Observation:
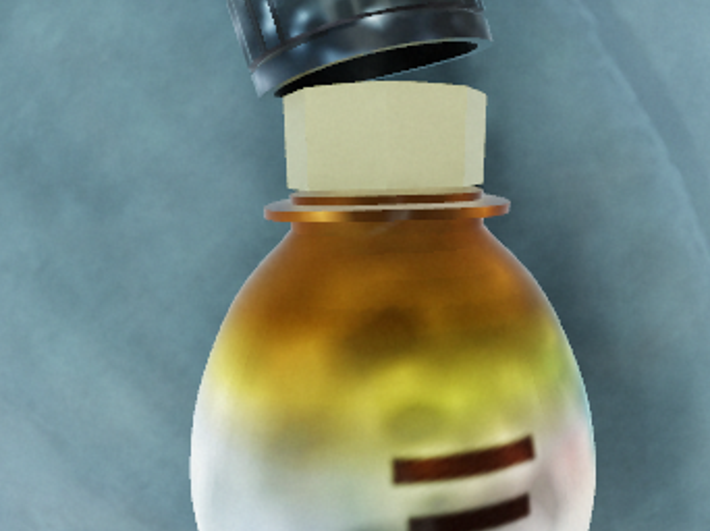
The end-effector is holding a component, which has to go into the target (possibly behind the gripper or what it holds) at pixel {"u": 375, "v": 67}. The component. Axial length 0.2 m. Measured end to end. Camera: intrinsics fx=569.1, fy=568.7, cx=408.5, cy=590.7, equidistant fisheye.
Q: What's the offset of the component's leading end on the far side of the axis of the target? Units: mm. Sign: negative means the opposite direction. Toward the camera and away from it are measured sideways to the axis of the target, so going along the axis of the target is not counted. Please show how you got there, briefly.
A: Leading end at (384, 90), target at (375, 67)
Gap along the axis ≈ 3.8 mm
Pushed straight in, it lands at (377, 64)
Its miss has a component of 2.2 px toward the camera
Scale that way ≈ 0.96 px/mm
Offset = 2.2 / 0.96 = 2.3 mm
Final answer: -2.3

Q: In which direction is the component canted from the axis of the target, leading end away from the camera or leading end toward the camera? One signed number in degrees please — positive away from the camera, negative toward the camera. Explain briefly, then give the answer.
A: If it were straight, the component would be seen about 85° from end-on
It's seen about 84° from end-on
Its back end leans 85 - 84 = 1° toward the camera, so its leading end points away from the camera
Final answer: 1

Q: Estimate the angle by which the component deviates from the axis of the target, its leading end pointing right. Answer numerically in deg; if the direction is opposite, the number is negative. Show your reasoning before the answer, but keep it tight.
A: Leading end at (384, 90)
50 mm back along its center line: (391, 420)
If it were straight, that would be at (467, 411)
The difference has a component of 75.7 px left
At about 6.37 px/mm, that's 75.7 / 6.37 = 11.9 mm
Its back end leans asin(11.9 / 50) = 14° that way, so its leading end points right
Final answer: 14
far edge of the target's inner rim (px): (378, 77)
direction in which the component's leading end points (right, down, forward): [0.00, -0.71, -0.70]
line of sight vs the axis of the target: 82°
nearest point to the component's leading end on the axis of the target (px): (383, 92)
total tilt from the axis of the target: 14°
